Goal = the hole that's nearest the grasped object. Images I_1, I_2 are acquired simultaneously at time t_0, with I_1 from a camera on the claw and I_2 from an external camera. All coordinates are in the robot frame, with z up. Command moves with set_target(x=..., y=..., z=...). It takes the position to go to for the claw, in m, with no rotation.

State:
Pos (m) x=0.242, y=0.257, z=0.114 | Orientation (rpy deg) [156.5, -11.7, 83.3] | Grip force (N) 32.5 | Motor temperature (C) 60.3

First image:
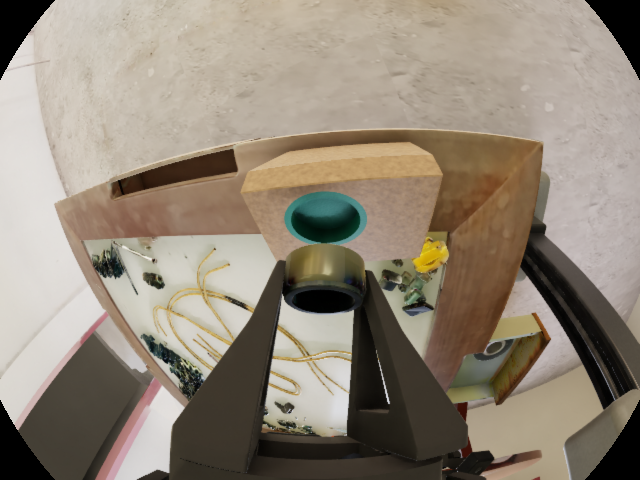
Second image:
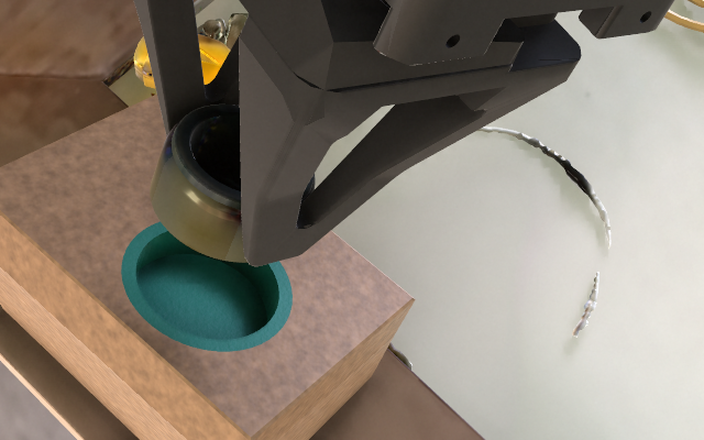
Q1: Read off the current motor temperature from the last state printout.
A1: 60.3 C
